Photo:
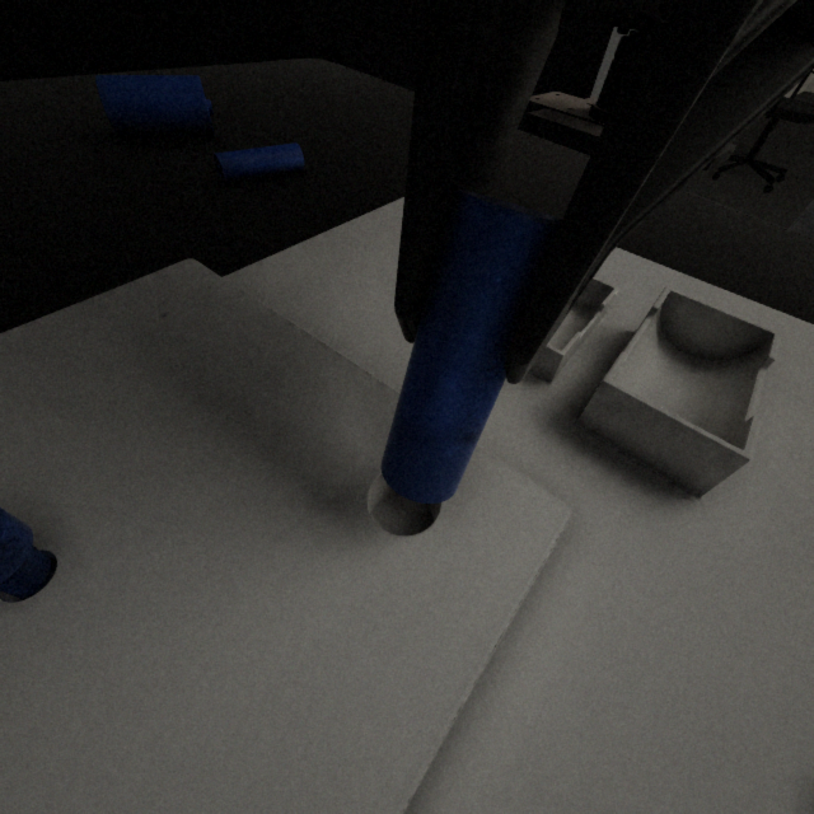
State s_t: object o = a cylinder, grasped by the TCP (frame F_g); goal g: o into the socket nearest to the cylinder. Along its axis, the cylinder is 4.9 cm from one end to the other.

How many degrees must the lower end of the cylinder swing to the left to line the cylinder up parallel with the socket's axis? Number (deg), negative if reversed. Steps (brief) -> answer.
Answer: Lower end at (419, 474)
30 mm back along its center line: (467, 336)
If it were straight, that would be at (441, 364)
The difference has a component of 22.8 px to the right
At about 6.81 px/mm, that's 22.8 / 6.81 = 3.3 mm
Its rear end leans asin(3.3 / 30) = 6° that way, so its lower end points to the left
So: -6

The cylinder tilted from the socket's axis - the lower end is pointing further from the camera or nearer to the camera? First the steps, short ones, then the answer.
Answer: Lower end at (419, 474)
30 mm back along its center line: (467, 336)
If it were straight, that would be at (441, 364)
The difference has a component of 40.1 px further from the camera
At about 4.49 px/mm, that's 40.1 / 4.49 = 8.9 mm
Its rear end leans asin(8.9 / 30) = 17° that way, so its lower end points nearer to the camera
So: nearer

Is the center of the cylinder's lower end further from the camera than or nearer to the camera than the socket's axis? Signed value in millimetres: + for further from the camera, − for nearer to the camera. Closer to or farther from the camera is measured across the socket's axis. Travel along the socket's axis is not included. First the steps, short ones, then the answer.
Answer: Lower end at (419, 474), socket at (404, 499)
Gap along the axis ≈ 14.0 mm
Pushed straight in, it lands at (412, 506)
Its miss has a component of 5.2 px nearer to the camera
Scale that way ≈ 4.08 px/mm
Offset = 5.2 / 4.08 = 1.3 mm
So: -1.3

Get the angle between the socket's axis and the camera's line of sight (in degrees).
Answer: 27°

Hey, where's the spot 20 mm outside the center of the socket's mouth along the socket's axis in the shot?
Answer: (412, 450)

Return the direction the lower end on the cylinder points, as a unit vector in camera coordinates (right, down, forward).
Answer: [-0.23, 0.81, 0.54]

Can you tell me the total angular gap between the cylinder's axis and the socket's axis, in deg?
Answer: 19°
